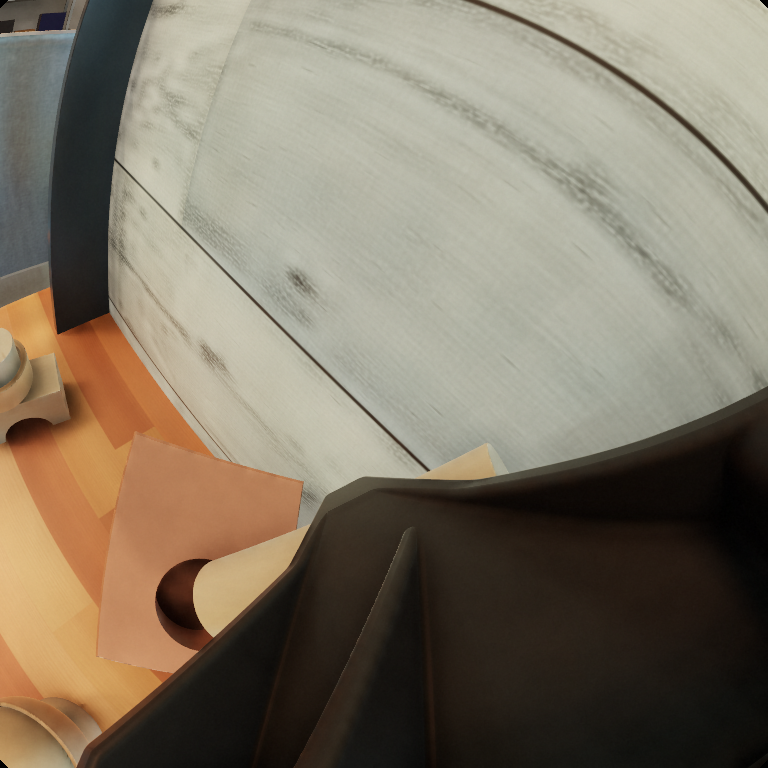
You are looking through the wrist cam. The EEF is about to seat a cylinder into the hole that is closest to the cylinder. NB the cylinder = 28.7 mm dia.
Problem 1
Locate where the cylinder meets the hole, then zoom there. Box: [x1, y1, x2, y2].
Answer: [110, 470, 380, 740]
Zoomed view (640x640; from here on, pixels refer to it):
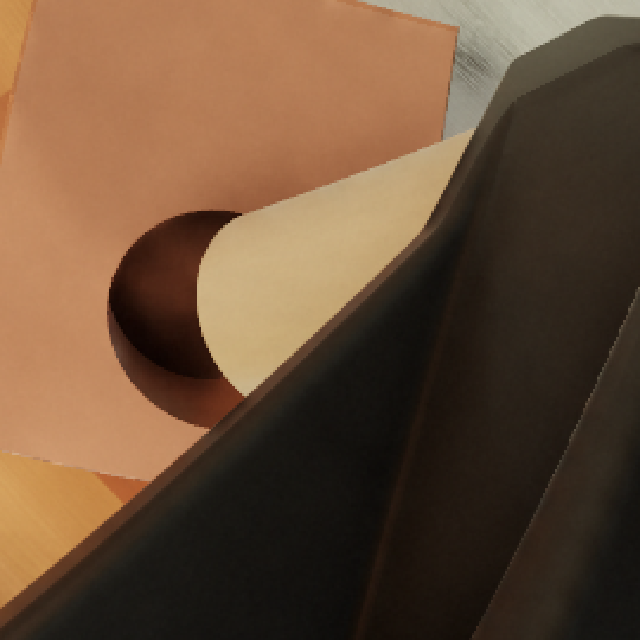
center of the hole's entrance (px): (223, 323)
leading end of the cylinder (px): (286, 313)
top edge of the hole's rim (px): (225, 210)
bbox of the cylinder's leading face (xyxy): [194, 211, 366, 418]
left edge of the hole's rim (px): (106, 312)
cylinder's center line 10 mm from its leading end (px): (334, 303)
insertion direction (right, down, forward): [-0.56, 0.33, 0.76]
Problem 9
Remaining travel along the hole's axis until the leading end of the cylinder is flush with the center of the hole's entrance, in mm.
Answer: Unclear from nearly end-on: probably 7 to 22 mm. A side view would help.
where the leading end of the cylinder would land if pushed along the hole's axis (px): (273, 300)
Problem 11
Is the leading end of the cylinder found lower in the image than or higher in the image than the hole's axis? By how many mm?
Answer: higher, 3.9 mm
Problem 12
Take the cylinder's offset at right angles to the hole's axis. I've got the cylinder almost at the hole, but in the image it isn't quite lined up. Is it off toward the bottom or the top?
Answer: top
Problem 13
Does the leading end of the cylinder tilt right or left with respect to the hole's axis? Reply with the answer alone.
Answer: left
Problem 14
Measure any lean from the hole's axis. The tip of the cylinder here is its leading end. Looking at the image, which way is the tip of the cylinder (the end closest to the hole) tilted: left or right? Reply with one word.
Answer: left
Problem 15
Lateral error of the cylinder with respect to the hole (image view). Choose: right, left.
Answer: Right
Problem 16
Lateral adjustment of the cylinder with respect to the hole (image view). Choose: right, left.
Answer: Left
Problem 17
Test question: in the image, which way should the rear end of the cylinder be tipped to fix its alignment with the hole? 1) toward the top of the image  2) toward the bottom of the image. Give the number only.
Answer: 2
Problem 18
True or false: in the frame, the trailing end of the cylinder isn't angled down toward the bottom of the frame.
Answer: True
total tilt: 34°
